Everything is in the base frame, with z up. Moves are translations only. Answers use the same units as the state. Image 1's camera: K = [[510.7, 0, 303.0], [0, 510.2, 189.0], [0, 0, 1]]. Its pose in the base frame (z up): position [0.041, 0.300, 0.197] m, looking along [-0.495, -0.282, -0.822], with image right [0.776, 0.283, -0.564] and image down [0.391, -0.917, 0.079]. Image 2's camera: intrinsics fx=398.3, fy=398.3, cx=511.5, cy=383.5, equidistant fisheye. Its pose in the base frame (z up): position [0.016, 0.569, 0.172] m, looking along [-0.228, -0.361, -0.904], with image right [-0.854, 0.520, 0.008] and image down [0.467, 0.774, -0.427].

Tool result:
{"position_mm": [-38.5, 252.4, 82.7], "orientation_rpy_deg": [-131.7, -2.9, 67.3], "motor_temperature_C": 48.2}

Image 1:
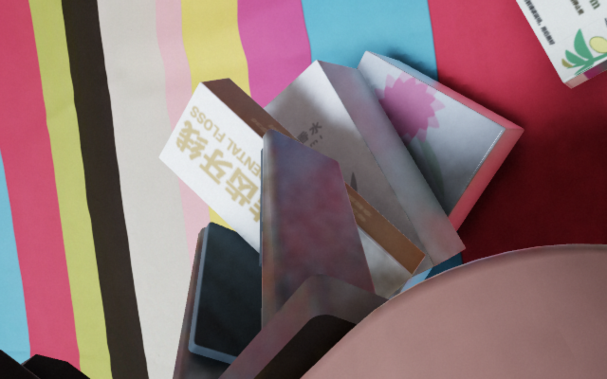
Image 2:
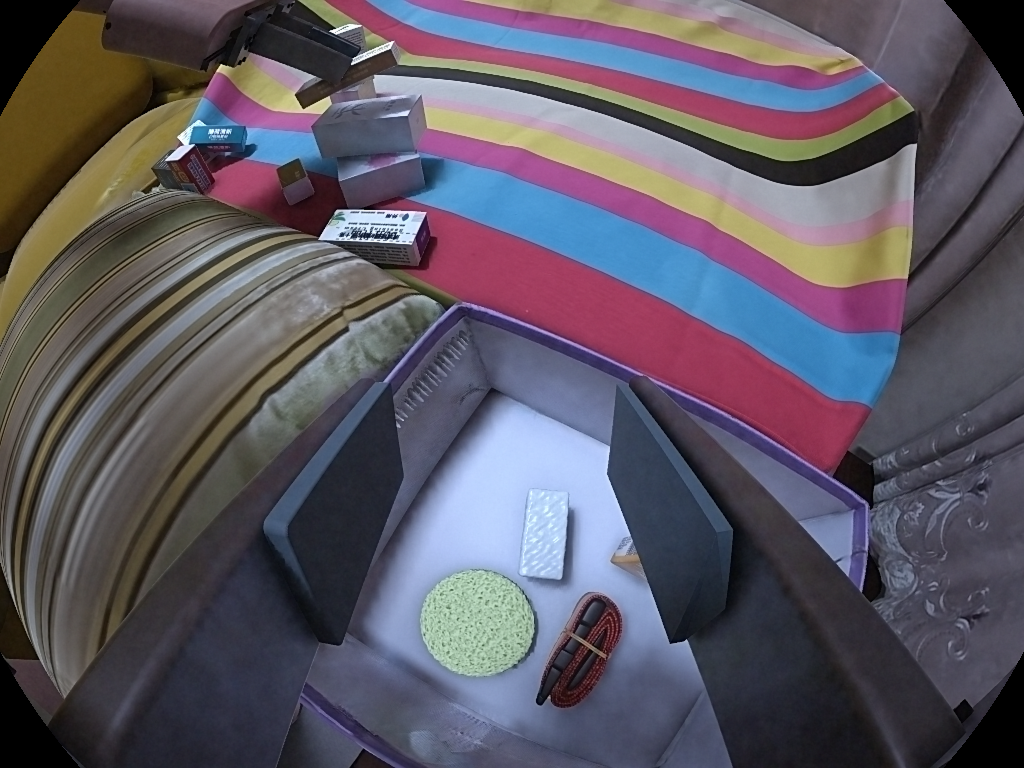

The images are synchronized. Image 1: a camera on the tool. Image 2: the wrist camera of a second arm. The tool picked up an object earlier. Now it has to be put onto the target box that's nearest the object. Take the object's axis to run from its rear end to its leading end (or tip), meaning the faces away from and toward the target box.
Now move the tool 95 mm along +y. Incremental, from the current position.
[0.0, 95.0, 0.0]
